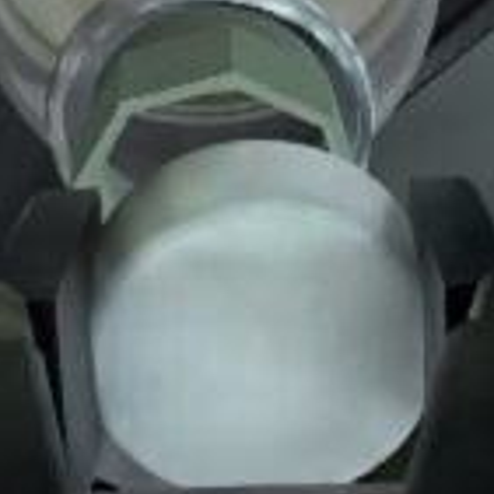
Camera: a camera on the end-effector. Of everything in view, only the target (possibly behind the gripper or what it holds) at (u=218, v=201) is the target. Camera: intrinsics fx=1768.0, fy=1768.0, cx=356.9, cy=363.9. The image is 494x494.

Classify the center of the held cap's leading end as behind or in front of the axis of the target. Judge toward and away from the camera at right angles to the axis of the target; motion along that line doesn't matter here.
Behind
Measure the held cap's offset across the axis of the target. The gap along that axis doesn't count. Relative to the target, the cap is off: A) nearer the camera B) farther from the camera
B
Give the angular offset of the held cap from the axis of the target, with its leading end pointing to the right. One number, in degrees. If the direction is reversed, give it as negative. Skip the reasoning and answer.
0
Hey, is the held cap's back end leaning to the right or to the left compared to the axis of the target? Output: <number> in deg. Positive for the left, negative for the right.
0
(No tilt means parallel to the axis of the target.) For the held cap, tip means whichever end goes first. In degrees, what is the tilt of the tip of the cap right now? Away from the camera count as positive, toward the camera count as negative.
+5°
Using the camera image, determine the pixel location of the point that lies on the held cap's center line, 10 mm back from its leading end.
[261, 346]
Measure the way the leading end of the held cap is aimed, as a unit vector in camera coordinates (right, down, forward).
[-0.08, -0.55, 0.83]
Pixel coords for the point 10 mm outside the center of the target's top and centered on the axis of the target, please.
[221, 258]
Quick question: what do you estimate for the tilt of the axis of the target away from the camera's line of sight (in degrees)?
33 degrees
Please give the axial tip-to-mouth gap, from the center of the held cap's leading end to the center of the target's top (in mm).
4 mm
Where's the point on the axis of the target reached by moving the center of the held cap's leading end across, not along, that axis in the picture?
[219, 224]
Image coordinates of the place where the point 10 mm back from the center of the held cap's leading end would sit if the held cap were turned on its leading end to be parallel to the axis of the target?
[263, 353]
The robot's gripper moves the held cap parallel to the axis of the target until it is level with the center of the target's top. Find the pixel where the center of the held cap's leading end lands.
[257, 269]
